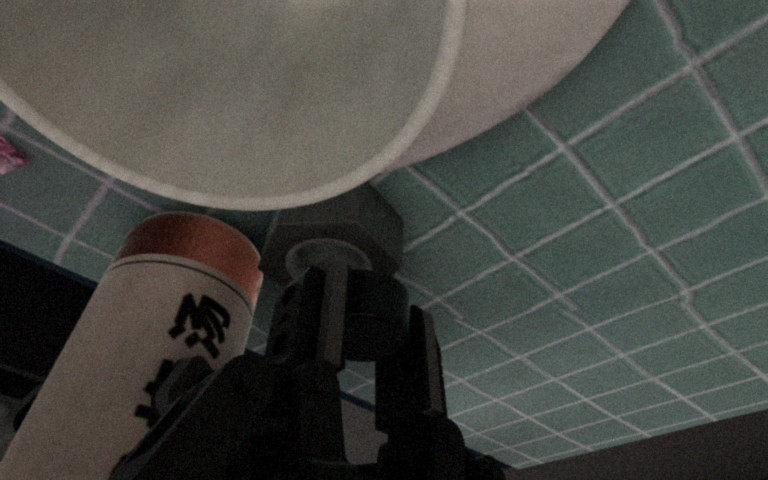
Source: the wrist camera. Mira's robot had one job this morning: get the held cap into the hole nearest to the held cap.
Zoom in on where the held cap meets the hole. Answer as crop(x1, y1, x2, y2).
crop(250, 100, 520, 370)
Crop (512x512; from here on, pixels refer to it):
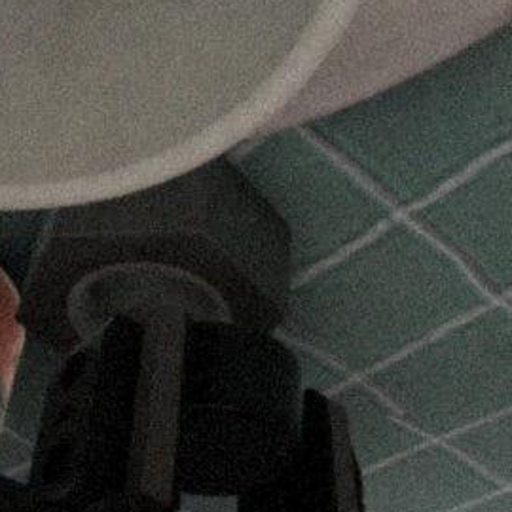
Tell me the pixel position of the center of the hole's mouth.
(149, 318)
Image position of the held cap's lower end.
(216, 374)
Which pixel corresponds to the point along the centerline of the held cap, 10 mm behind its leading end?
(212, 422)
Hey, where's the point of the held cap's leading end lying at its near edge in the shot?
(226, 321)
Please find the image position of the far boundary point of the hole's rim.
(146, 361)
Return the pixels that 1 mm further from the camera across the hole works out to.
2.9
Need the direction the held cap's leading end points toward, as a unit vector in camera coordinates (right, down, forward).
[0.05, -0.74, 0.67]
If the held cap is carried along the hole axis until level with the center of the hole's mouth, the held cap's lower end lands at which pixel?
(226, 261)
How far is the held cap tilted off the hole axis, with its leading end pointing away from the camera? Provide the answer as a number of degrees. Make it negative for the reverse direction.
-0.3
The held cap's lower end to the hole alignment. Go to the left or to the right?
Left
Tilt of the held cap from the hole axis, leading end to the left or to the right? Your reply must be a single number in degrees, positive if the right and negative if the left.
0.3
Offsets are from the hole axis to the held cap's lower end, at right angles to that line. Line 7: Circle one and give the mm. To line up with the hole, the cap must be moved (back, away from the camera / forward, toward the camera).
Back, away from the camera, 20.6 mm
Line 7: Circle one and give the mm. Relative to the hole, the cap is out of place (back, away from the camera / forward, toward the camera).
Forward, toward the camera, 20.6 mm
